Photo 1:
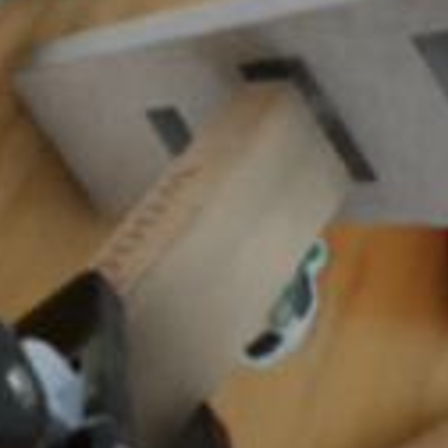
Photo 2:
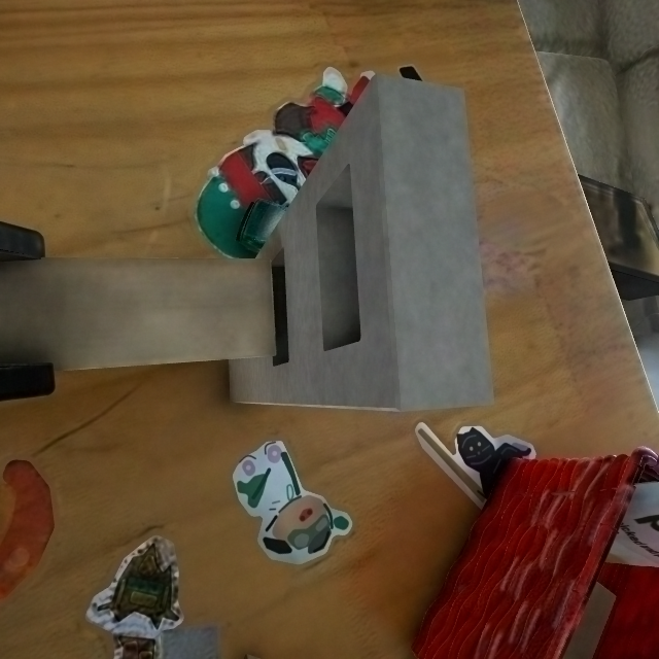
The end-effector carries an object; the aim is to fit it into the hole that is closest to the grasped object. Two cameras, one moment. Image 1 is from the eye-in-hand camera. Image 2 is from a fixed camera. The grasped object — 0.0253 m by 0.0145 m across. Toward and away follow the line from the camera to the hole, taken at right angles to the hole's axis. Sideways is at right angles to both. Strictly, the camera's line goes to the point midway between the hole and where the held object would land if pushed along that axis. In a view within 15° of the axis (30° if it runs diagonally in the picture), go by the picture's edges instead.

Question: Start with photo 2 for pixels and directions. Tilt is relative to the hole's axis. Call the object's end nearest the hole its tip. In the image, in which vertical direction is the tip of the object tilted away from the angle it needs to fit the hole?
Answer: Up

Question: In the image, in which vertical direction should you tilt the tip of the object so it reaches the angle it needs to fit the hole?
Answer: Down

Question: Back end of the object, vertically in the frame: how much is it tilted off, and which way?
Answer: 2°, down

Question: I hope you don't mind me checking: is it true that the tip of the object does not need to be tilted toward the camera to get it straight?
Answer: No
